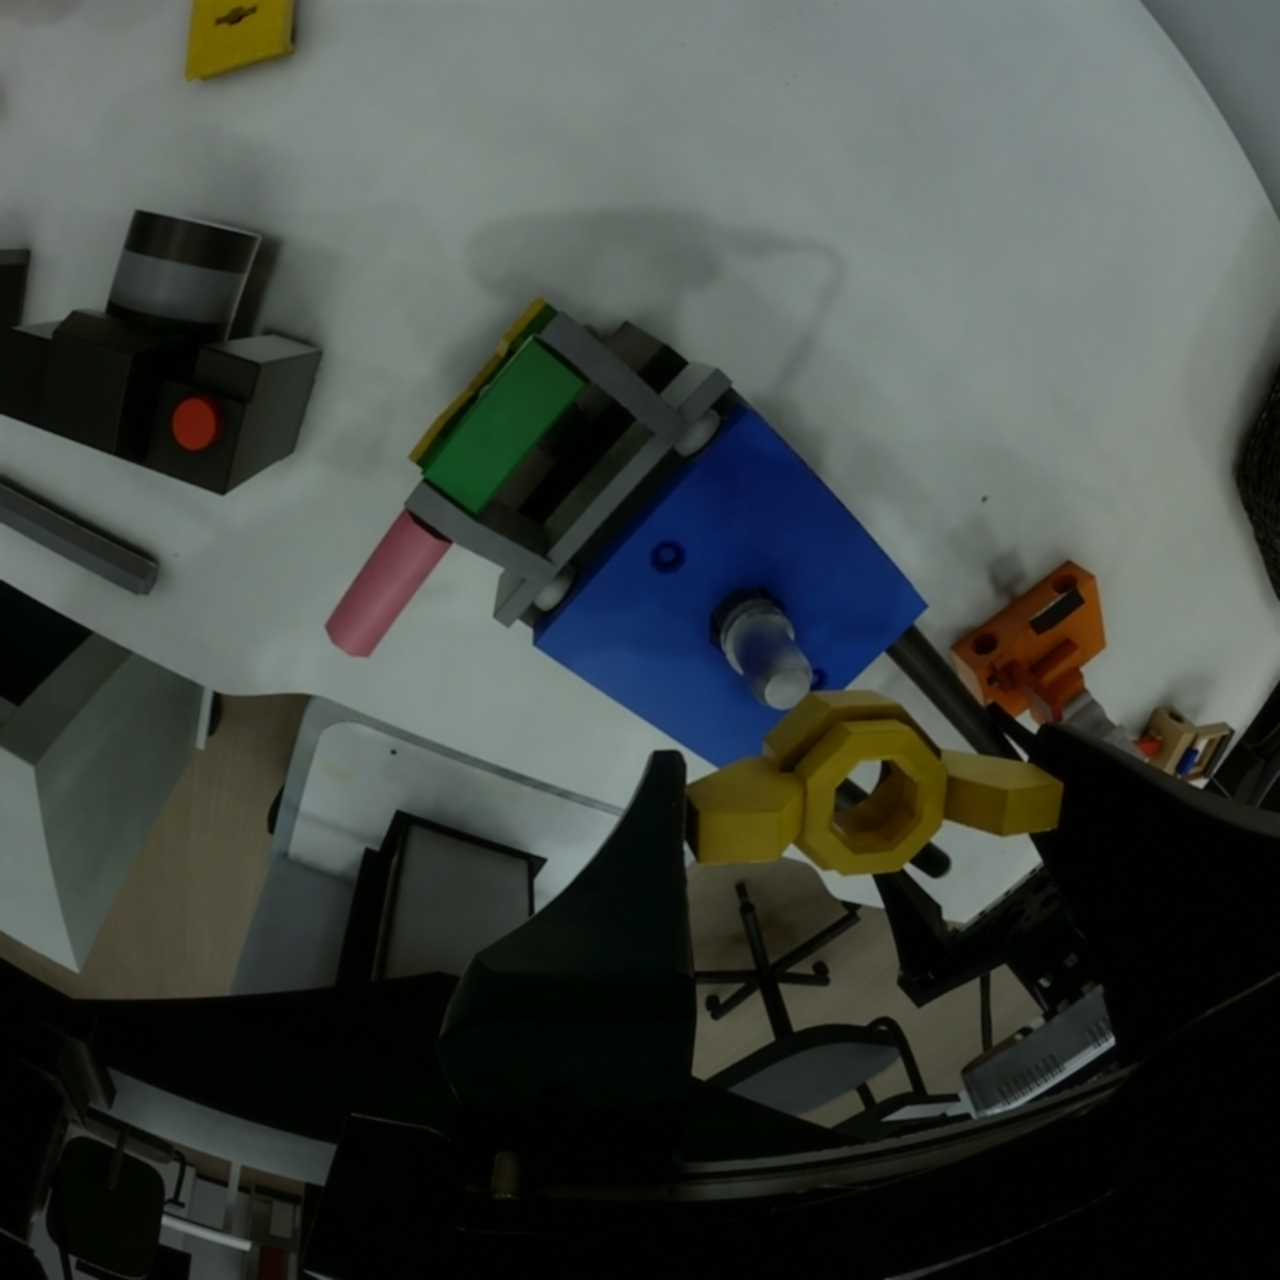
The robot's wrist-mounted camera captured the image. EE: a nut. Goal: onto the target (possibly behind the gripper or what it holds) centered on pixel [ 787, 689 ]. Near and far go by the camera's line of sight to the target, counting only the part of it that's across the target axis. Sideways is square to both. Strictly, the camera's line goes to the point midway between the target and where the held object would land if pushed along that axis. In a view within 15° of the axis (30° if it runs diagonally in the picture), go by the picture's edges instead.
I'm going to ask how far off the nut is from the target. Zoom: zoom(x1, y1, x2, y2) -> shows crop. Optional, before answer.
zoom(610, 580, 1030, 1000)
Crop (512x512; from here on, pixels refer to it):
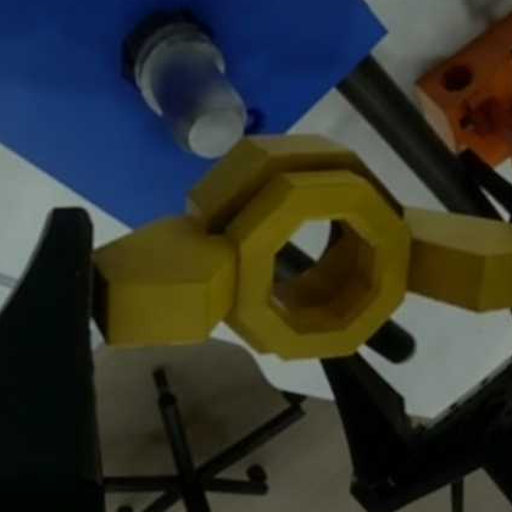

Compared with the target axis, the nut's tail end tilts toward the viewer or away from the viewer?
Toward

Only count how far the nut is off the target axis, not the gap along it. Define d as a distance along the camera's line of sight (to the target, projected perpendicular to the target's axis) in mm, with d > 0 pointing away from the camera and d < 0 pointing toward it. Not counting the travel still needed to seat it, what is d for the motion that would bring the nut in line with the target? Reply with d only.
-5

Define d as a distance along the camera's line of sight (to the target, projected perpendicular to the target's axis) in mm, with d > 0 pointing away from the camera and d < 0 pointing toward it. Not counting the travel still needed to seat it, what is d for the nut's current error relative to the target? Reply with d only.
5

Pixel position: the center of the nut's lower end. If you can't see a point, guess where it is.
x=275, y=226

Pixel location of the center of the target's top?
x=216, y=133

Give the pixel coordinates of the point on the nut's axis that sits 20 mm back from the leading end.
x=311, y=260

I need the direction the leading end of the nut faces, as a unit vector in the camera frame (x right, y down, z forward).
[0.00, -0.08, 1.00]

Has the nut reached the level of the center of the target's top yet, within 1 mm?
No

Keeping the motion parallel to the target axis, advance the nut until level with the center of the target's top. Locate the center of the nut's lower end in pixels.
x=229, y=148

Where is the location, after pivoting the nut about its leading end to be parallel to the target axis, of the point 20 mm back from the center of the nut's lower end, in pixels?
x=319, y=302

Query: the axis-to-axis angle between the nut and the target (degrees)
25 deg
